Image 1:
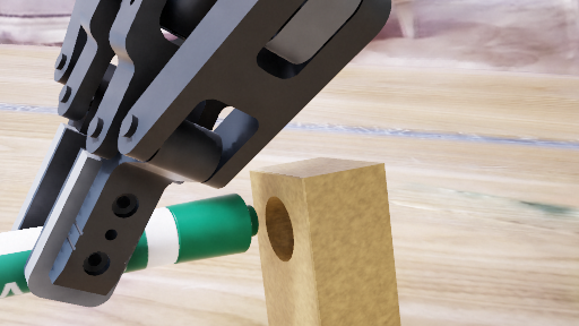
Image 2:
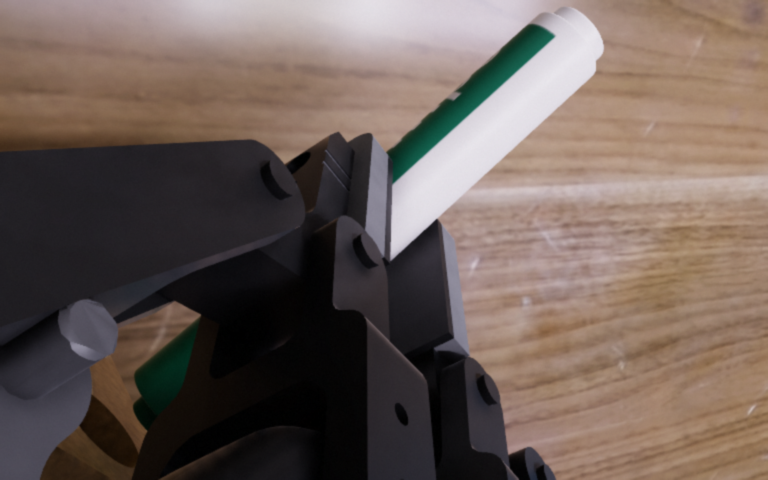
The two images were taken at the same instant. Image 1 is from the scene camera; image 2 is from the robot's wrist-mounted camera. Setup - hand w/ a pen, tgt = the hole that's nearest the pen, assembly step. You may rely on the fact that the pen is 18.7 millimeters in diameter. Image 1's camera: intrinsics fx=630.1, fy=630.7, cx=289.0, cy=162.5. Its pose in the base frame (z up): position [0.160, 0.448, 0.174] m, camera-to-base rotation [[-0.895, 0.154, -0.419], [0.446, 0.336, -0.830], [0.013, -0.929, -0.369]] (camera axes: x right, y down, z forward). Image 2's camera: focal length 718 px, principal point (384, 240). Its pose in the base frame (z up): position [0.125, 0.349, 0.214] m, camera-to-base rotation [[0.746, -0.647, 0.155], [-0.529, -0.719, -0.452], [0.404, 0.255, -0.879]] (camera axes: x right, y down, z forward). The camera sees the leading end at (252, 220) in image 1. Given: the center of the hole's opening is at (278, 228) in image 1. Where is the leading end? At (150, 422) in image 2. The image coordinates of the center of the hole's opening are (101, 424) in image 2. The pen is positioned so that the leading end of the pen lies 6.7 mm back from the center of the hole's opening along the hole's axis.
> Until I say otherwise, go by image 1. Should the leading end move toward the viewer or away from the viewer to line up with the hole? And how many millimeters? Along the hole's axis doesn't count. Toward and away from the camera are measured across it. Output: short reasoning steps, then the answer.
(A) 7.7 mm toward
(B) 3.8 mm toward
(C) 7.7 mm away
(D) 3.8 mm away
Image 1: leading end at (252, 220), hole at (278, 228)
Image 2: leading end at (150, 422), hole at (101, 424)
Let g be the gap along the axis, d the offset away from image 1's camera, and s the offset downward in image 1
s ≈ -4.4 mm
In image 1 it looks 7.7 mm out along the axis: 0.92 g + 0.39 d = 7.7
In image 2 it looks 5.8 mm across the axis (down is positive): 0.6 d - 0.8 s = 5.8
Solving: g = 6.8 mm, d = 3.8 mm
=> B

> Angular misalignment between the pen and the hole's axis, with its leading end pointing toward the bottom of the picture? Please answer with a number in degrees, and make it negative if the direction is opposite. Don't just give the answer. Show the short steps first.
Leading end at (252, 220)
50 mm back along its center line: (89, 249)
If it were straight, that would be at (88, 254)
The difference has a component of 4.1 px toward the top of the picture
At about 3.61 px/mm, that's 4.1 / 3.61 = 1.1 mm
Its tail end leans asin(1.1 / 50) = 1° that way, so its leading end points toward the bottom of the picture
=> 1

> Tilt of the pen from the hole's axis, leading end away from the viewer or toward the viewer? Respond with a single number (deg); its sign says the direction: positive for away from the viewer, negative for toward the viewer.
5
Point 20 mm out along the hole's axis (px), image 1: (218, 242)
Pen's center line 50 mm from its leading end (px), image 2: (343, 247)
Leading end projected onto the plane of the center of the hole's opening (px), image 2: (122, 446)
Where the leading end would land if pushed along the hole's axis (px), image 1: (271, 216)
